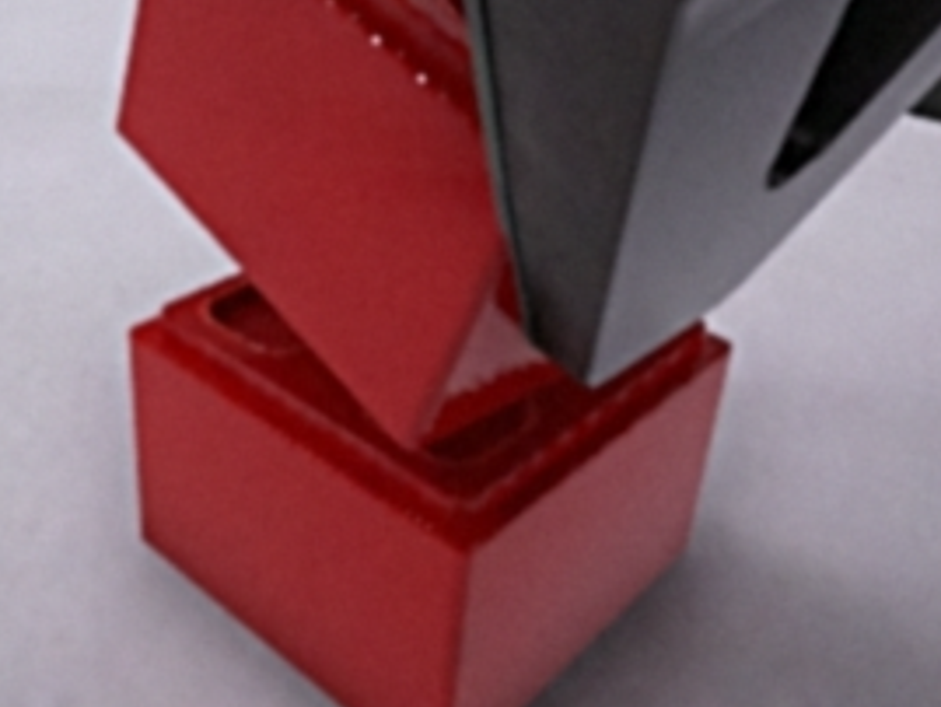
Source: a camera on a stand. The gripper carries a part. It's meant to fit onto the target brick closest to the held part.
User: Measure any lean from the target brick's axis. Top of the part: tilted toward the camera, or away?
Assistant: Toward

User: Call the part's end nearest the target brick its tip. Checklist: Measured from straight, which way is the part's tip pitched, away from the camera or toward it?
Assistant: The tip is pitched 9° away from the camera.

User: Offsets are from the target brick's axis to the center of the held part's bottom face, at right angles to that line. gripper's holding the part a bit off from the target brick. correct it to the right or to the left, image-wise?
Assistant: to the right

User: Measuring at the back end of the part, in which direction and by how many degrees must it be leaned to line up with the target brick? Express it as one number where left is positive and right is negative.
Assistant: +14°

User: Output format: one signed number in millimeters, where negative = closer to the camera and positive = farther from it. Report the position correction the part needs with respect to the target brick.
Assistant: -2

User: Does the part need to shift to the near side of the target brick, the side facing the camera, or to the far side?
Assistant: near

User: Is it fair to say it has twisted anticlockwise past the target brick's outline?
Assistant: No

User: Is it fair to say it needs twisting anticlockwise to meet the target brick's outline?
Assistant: Yes

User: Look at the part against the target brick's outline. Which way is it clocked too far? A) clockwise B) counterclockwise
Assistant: A
